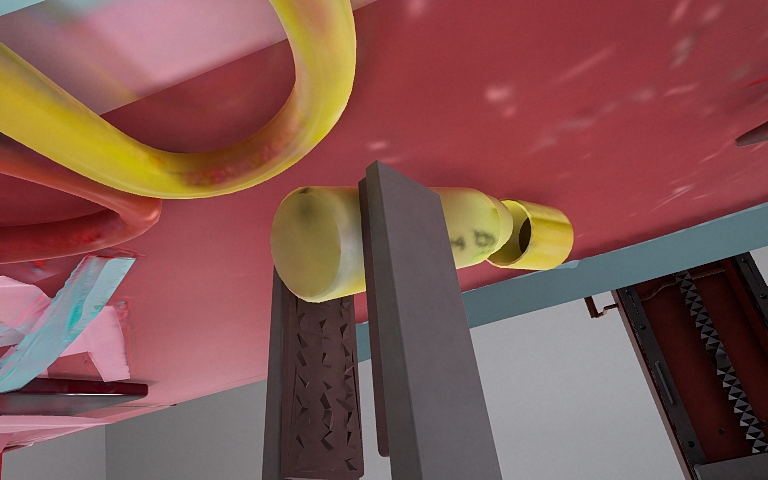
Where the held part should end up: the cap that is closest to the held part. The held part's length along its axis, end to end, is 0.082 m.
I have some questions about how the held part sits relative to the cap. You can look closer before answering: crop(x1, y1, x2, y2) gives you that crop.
crop(350, 150, 530, 330)
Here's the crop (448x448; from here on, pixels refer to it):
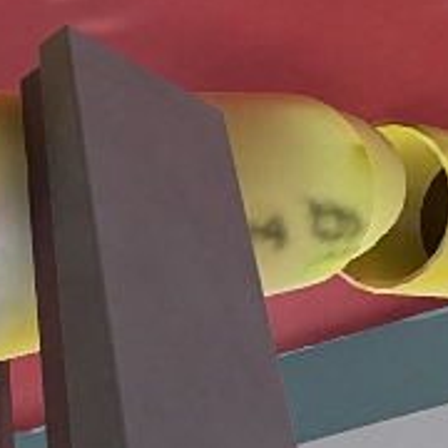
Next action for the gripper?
Tilt the held part's back end 7° toward the top of the picture and 12° away from the viewer, pivoting on its leading end. Move the held part 2 mm toward the bottom of the picture and 1 mm toward the viewer. Then slide it straight in.
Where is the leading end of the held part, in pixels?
(345, 183)
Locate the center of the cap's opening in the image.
(384, 205)
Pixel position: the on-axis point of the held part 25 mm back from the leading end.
(248, 195)
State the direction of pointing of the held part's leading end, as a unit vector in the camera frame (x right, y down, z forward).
[0.63, -0.08, 0.78]
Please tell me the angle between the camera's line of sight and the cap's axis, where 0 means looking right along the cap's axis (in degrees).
36
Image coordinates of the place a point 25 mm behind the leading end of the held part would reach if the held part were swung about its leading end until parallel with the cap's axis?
(217, 164)
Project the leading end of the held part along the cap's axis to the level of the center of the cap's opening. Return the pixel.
(384, 189)
